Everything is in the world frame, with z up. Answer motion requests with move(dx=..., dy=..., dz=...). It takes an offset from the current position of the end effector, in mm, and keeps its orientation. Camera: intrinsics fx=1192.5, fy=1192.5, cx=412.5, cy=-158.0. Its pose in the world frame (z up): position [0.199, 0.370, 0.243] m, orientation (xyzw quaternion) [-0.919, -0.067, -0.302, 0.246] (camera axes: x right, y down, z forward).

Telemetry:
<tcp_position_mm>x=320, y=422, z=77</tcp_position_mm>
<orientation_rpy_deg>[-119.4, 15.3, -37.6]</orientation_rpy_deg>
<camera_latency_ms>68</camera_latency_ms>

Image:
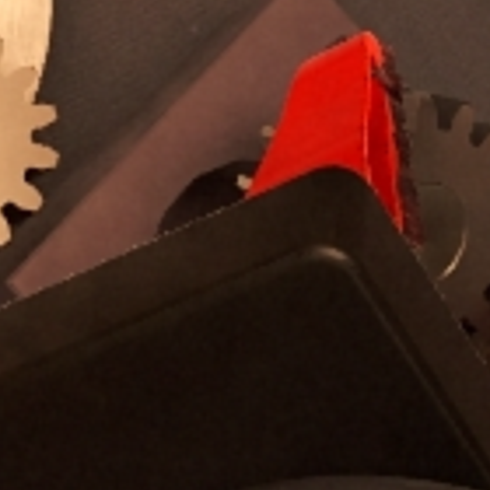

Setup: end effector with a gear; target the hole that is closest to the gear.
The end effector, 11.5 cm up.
move(dx=0, dy=0, dz=115)

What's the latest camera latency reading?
68 ms
